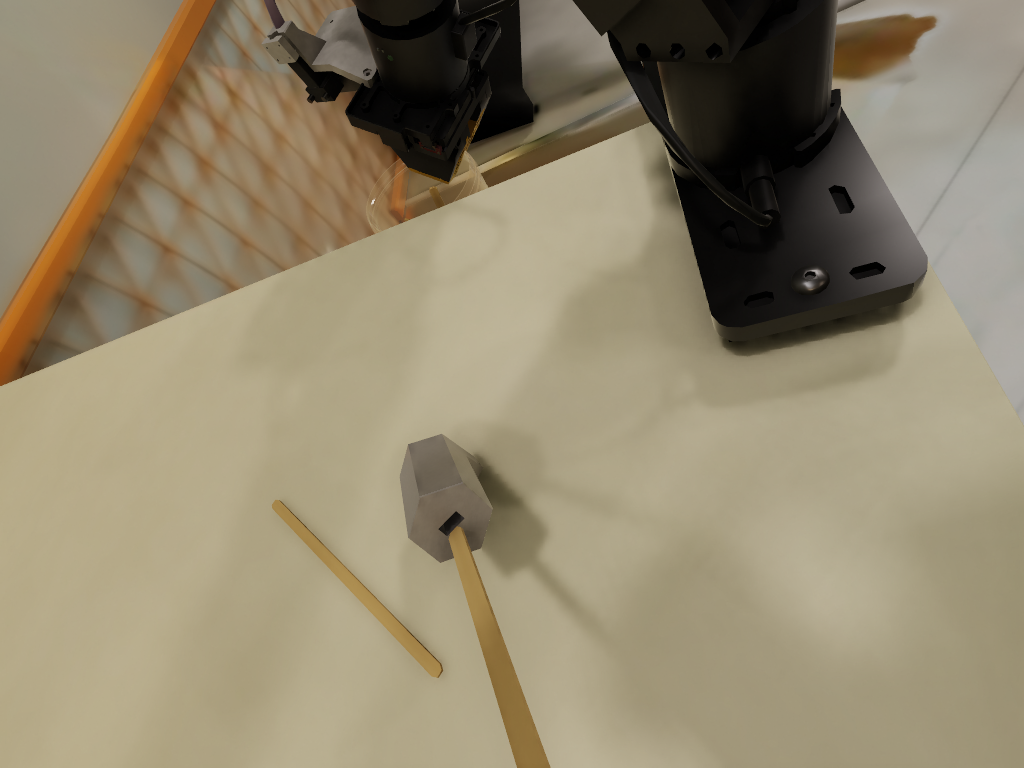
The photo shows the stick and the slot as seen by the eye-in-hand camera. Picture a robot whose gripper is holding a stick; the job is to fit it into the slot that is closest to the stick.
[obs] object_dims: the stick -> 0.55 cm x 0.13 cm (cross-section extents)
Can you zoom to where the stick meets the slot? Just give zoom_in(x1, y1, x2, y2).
zoom_in(400, 490, 500, 590)
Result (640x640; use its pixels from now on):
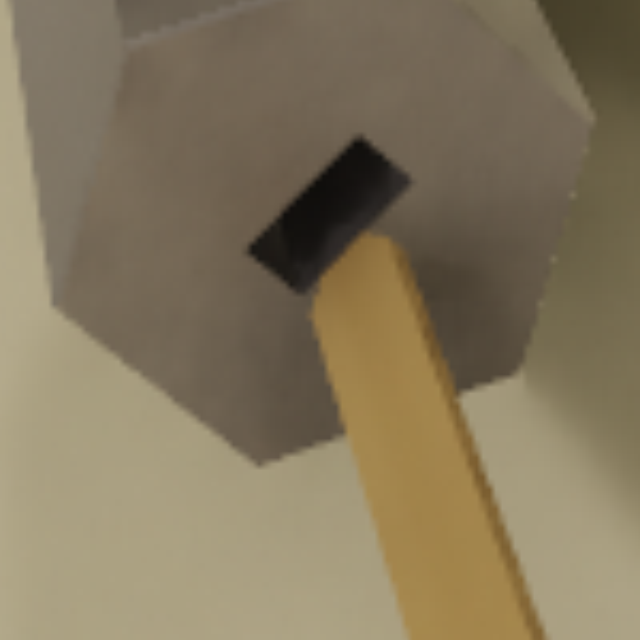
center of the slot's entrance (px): (329, 215)
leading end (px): (350, 262)
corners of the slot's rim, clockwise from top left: (358, 134), (414, 181), (301, 296), (244, 250)
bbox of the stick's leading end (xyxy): [309, 221, 391, 302]
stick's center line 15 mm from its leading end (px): (400, 410)
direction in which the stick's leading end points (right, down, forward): [-0.26, -0.20, 0.94]
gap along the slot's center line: 1.4 mm
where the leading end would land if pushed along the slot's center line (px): (346, 249)
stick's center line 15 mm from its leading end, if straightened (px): (399, 412)

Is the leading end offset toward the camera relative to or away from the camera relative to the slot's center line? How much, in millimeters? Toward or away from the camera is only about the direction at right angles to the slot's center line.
2.2 mm away

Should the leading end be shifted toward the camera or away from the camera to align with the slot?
toward

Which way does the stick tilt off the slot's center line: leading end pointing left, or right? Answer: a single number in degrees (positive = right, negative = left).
-0.3
